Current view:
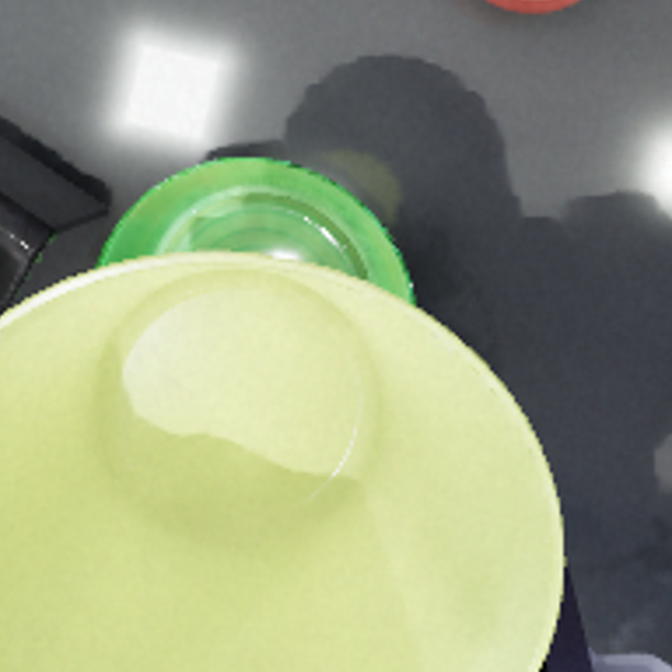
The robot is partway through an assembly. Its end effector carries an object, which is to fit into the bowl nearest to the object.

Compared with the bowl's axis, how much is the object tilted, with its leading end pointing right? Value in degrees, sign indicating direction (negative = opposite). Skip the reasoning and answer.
-7
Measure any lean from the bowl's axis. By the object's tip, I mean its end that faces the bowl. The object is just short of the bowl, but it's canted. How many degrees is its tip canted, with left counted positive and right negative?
+7°
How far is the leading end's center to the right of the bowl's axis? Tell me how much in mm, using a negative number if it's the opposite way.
+16.6
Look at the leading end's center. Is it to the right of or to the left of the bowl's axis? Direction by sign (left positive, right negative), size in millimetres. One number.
-16.6
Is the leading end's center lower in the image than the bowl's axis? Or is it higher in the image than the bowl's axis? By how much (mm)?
higher, 14.7 mm
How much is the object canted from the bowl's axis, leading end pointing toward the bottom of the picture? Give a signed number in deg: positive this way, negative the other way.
+2
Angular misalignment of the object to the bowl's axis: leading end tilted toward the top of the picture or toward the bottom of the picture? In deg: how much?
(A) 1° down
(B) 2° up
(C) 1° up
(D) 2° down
D
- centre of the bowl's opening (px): (249, 323)
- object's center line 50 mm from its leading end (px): (226, 500)
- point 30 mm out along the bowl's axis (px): (237, 342)
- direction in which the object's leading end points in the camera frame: [0.04, -0.06, 1.00]
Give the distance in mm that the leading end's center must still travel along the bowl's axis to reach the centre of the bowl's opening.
Hard to tell when looking along the axis: about 138 to 172 mm. A look from the side would settle it.
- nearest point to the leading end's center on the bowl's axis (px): (154, 471)
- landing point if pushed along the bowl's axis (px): (296, 284)
